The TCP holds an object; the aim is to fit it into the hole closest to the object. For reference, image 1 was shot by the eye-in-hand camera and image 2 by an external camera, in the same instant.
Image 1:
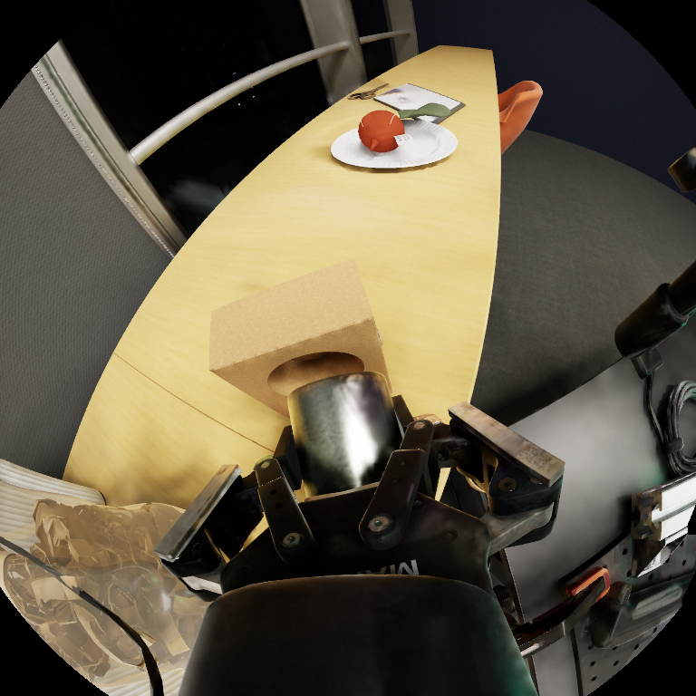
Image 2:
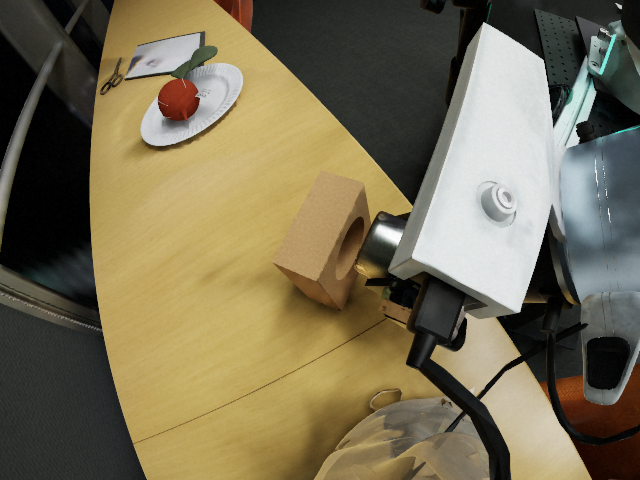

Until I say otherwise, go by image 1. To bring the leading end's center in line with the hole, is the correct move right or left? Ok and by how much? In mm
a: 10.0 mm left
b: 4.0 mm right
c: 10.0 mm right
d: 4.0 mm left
a

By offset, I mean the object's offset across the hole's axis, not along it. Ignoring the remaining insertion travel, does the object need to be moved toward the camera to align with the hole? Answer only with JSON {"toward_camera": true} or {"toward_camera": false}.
{"toward_camera": false}

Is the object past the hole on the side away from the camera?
No

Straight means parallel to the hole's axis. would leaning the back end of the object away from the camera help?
no

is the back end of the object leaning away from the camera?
yes
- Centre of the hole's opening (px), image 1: (316, 377)
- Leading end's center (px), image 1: (335, 386)
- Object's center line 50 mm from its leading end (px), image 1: (356, 472)
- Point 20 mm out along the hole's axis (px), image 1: (322, 408)
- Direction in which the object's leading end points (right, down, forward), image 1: [-0.23, -0.92, 0.31]
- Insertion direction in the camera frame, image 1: [-0.22, -0.85, 0.48]
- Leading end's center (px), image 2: (366, 239)
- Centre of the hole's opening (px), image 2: (350, 248)
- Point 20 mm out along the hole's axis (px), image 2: (371, 256)
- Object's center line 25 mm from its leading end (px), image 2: (392, 251)
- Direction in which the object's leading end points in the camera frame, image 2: [-0.89, -0.41, 0.19]
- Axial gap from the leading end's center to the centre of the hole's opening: 10.9 mm
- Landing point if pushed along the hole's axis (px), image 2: (355, 235)
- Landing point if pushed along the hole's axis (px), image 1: (332, 369)
